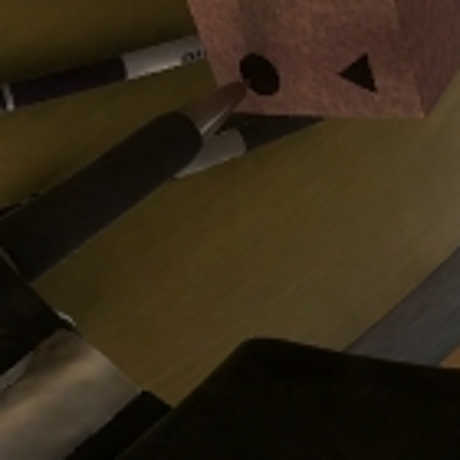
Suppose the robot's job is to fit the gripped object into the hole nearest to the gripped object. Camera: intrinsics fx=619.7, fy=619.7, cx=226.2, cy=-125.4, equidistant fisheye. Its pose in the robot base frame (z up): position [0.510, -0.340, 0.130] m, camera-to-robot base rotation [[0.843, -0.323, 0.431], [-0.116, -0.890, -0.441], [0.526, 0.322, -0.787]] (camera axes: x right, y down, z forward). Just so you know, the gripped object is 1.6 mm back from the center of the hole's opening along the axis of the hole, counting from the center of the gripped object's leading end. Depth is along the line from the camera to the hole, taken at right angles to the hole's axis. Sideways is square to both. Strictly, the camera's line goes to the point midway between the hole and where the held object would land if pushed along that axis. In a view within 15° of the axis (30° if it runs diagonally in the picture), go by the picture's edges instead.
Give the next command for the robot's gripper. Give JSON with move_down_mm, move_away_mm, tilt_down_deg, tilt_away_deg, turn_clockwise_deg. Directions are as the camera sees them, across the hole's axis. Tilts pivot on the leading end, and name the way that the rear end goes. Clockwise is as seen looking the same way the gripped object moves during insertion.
{"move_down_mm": 0.4, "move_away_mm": -1.8, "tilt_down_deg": 0, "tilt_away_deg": -1, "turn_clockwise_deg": 0}

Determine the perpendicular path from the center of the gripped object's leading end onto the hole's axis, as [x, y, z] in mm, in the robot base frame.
[0.7, 1.1, 1.3]

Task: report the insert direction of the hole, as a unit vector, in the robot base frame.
[0.92, -0.19, -0.35]

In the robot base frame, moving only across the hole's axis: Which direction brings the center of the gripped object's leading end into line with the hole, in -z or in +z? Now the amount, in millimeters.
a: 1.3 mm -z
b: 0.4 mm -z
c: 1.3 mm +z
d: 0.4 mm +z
c

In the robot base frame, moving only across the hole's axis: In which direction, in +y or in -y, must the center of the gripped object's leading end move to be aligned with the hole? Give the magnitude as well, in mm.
1.1 mm +y

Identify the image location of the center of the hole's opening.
(259, 75)

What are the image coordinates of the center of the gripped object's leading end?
(248, 81)

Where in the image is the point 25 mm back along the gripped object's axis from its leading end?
(157, 152)

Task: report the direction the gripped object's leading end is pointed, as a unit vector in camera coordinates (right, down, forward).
[0.62, -0.25, 0.75]

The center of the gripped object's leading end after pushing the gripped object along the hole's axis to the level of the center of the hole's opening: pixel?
(253, 77)

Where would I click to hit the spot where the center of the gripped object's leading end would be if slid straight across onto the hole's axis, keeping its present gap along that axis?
(254, 79)
